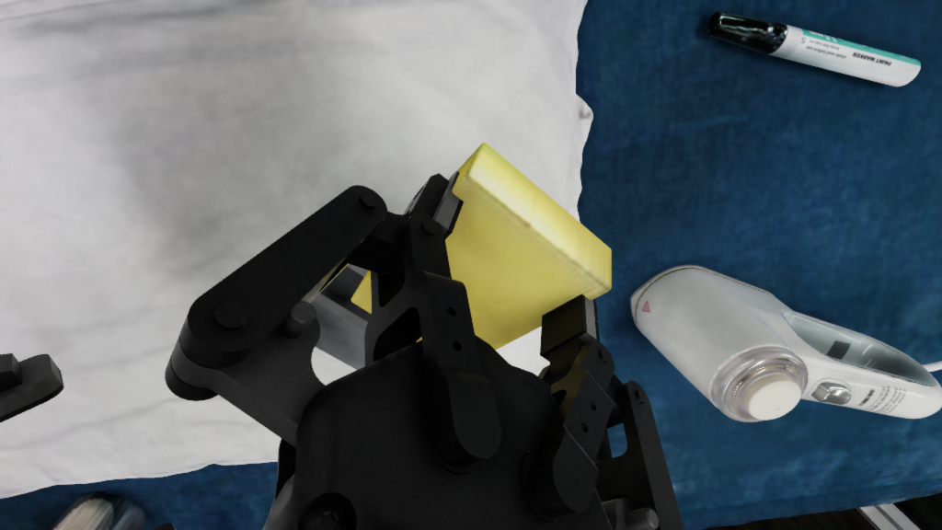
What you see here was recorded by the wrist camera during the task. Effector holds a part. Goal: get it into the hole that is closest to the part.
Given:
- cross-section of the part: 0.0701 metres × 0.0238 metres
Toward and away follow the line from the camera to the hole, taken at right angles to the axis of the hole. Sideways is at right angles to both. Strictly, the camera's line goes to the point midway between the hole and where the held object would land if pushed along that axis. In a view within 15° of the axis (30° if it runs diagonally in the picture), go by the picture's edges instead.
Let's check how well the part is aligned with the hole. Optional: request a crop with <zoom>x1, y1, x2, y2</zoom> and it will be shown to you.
<zoom>240, 120, 620, 500</zoom>
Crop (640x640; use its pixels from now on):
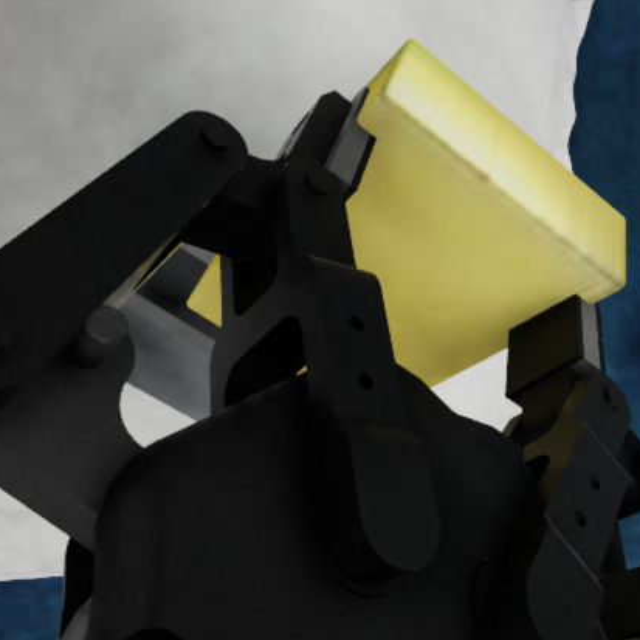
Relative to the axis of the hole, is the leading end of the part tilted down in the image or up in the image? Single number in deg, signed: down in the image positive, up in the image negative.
2
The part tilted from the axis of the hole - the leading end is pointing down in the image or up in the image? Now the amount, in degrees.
down, 2°
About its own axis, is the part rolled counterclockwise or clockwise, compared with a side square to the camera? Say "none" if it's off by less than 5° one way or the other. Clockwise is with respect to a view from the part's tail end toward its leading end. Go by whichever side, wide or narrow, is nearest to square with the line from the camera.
counterclockwise
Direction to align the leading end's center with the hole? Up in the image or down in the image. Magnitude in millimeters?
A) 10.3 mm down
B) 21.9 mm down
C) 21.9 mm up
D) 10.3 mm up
C
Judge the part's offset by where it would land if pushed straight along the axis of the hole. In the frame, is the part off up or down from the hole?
down
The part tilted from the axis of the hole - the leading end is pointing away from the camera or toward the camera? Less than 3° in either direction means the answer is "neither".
neither
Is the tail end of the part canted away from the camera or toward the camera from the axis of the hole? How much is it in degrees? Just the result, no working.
away, 1°
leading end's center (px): [293, 337]
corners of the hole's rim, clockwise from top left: [155, 230], [314, 332], [292, 387], [119, 283]
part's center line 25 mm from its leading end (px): [334, 305]
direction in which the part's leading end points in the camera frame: [-0.58, 0.47, 0.66]
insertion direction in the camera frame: [-0.59, 0.44, 0.68]
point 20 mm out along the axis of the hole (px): [249, 288]
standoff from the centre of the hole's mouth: 33.9 mm
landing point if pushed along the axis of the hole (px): [246, 369]
